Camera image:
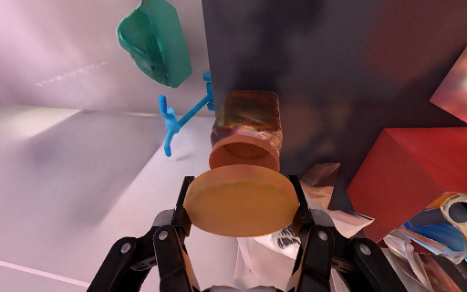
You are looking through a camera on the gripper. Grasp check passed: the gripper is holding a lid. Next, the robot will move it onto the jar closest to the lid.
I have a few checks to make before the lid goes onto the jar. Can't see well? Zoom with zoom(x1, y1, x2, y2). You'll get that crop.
zoom(150, 40, 350, 240)
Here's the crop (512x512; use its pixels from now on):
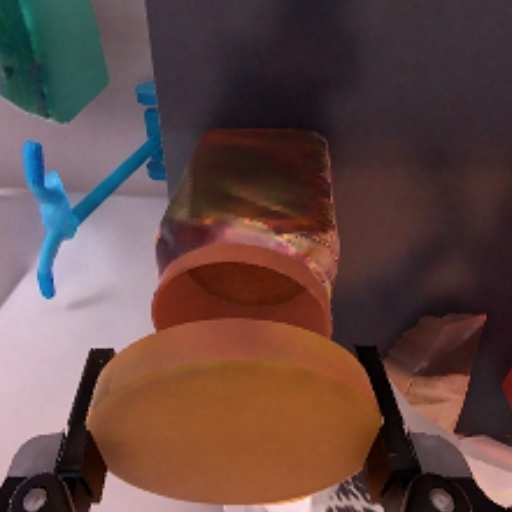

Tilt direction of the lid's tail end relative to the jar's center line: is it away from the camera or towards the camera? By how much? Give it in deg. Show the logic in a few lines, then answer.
If it were straight, the lid would be seen about 62° from end-on
It's seen about 60° from end-on
Its tail end leans 62 - 60 = 2° towards the camera, so its leading end points away from the camera
Final answer: Towards, 2°

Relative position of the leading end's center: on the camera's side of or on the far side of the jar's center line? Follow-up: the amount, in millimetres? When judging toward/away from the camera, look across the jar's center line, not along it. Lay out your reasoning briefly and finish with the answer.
Leading end at (231, 412), jar at (238, 328)
Gap along the axis ≈ 46.5 mm
Pushed straight on, it lands at (247, 298)
Its miss has a component of 31.1 px towards the camera
Scale that way ≈ 1.71 px/mm
Offset = 31.1 / 1.71 = 18.2 mm
Final answer: Camera's side, 18.2 mm

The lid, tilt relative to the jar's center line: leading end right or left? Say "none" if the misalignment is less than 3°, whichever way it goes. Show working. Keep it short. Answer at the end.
Leading end at (231, 412)
10 mm back along its center line: (232, 445)
If it were straight, that would be at (227, 445)
The difference has a component of 5.5 px right
At about 3.69 px/mm, that's 5.5 / 3.69 = 1.5 mm
Its tail end leans asin(1.5 / 10) = 9° that way, so its leading end points left
Final answer: Left
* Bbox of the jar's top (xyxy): [150, 258, 331, 380]
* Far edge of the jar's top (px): (231, 378)
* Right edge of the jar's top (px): (329, 343)
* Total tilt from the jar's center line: 9°
